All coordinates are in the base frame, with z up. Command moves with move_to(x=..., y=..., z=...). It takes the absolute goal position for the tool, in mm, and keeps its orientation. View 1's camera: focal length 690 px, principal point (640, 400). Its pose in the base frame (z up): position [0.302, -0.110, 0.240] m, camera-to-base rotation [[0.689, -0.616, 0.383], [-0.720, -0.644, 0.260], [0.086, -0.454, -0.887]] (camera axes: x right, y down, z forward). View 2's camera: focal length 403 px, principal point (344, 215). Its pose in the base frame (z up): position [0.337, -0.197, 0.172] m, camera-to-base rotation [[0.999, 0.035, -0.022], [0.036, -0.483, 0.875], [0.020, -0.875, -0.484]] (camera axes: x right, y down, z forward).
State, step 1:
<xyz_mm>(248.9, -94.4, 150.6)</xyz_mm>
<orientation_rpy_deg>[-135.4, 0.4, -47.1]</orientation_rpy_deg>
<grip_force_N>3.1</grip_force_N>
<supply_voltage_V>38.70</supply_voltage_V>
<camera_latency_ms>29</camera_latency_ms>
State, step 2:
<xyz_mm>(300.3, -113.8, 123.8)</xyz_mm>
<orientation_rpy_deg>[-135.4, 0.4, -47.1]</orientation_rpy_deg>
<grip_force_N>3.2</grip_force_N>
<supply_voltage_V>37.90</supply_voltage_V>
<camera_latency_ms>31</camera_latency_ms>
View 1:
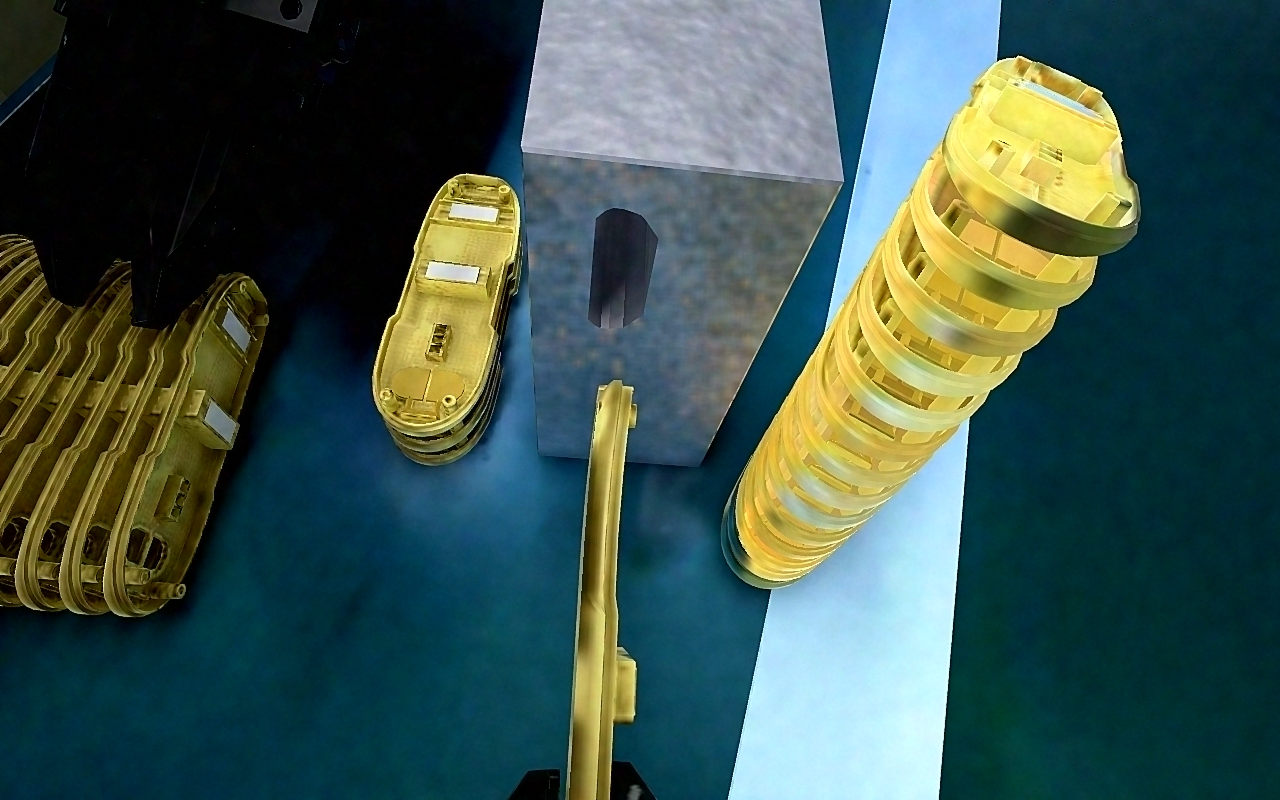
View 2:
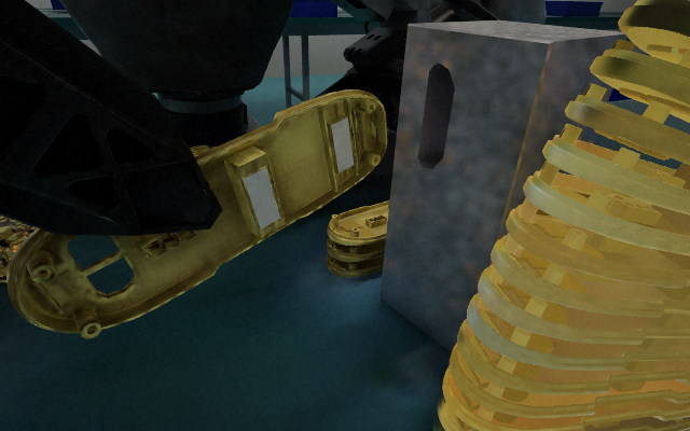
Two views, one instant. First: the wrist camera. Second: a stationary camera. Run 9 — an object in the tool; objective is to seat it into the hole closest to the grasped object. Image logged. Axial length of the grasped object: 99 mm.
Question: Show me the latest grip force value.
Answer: 3.2 N
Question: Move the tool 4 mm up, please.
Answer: move_to(x=300.3, y=-113.8, z=127.8)
